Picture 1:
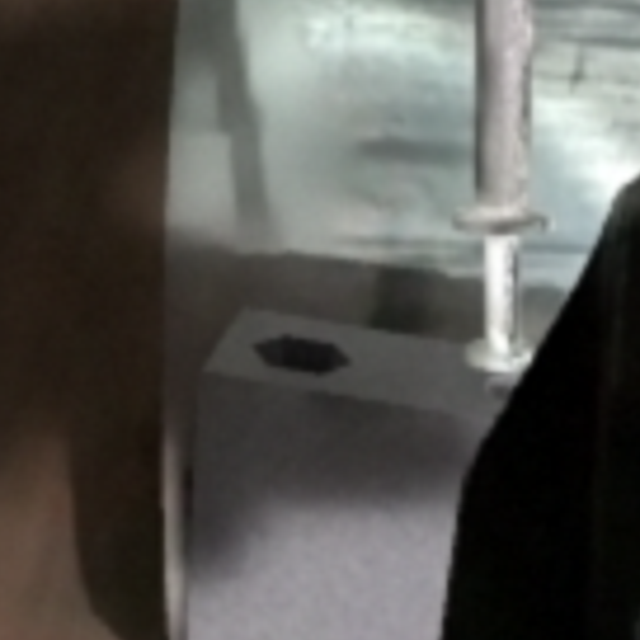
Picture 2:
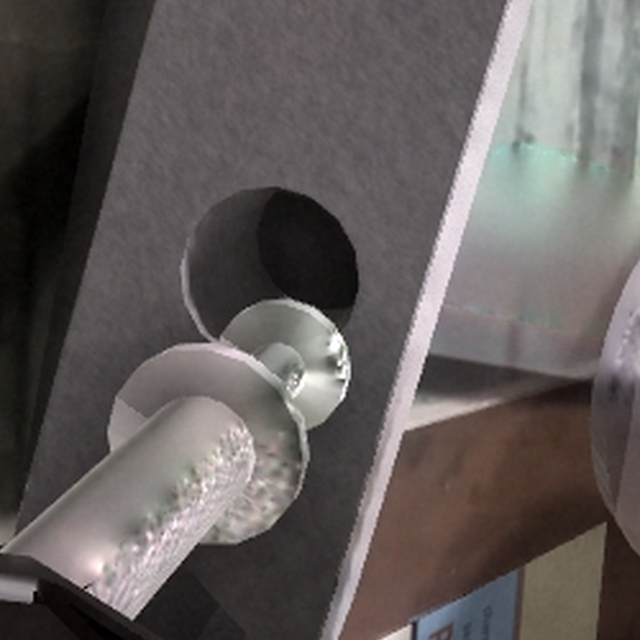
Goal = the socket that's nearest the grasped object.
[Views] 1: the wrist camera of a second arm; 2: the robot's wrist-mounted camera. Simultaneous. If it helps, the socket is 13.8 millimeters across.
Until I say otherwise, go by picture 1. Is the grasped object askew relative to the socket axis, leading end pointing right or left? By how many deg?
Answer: Right, 9°
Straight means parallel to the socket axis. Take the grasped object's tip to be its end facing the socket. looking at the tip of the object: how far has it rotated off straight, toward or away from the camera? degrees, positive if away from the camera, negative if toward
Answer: -4°
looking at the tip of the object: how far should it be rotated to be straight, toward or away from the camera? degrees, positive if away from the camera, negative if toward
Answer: +4°
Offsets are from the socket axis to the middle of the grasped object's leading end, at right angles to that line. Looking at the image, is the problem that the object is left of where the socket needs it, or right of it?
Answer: It's left of it.
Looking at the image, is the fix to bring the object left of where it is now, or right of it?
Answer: The fix is to bring it right.
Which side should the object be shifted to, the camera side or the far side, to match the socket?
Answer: The far side, 4 mm.
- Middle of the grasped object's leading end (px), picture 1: (503, 359)
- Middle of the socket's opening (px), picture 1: (537, 391)
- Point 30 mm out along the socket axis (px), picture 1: (571, 170)
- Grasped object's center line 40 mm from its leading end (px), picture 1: (504, 44)
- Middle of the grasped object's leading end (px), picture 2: (284, 363)
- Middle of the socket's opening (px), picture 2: (268, 277)
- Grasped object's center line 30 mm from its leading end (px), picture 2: (137, 514)
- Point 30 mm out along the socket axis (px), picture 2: (177, 335)
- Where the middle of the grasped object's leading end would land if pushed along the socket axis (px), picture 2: (295, 352)
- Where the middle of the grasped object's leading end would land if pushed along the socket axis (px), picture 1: (498, 396)
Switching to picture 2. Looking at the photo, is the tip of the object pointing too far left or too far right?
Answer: It's pointing too far right.
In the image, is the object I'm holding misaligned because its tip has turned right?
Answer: Yes
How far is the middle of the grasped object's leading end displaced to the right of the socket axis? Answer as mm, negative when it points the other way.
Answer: +2
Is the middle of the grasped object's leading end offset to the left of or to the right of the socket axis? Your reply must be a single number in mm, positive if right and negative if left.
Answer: +2
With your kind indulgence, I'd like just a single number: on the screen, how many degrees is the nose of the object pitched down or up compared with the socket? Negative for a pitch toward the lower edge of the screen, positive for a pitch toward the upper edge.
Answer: +7°
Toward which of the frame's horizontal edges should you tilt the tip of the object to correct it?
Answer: Toward the bottom edge
